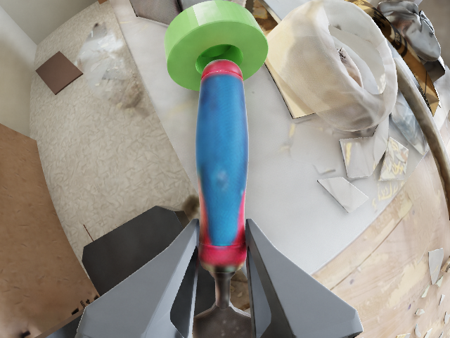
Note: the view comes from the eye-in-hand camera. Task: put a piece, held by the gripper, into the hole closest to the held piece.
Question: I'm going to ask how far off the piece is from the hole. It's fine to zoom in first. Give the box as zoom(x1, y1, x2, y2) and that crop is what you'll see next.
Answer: zoom(170, 30, 370, 230)
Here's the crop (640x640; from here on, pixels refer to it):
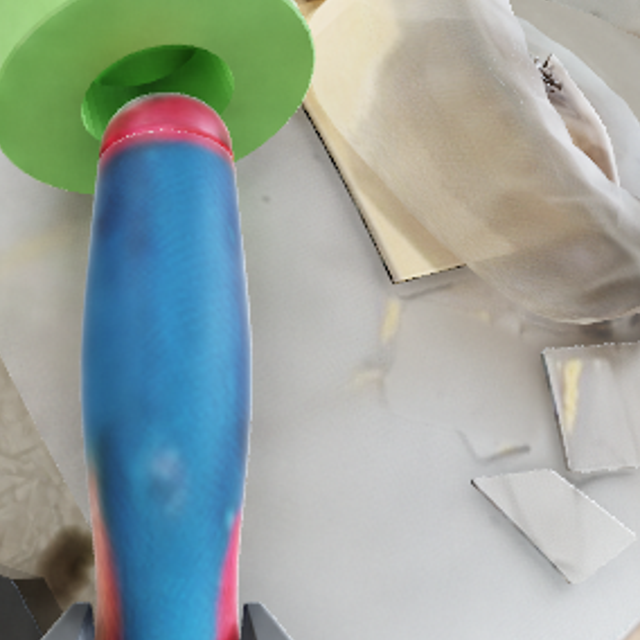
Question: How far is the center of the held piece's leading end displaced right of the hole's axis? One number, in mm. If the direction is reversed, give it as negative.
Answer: +0.1
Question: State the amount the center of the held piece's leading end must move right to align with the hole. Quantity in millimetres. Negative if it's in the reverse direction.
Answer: -0.1
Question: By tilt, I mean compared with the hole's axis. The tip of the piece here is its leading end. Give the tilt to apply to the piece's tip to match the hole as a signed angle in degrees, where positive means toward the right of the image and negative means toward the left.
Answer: -14°
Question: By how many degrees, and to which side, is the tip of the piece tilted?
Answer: 14° to the right
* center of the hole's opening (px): [158, 101]
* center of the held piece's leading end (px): [166, 121]
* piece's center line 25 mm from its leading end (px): [165, 226]
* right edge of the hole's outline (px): [233, 78]
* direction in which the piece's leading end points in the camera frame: [-0.01, -0.99, 0.15]
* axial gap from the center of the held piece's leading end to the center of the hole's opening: 6.1 mm
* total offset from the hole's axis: 0.1 mm
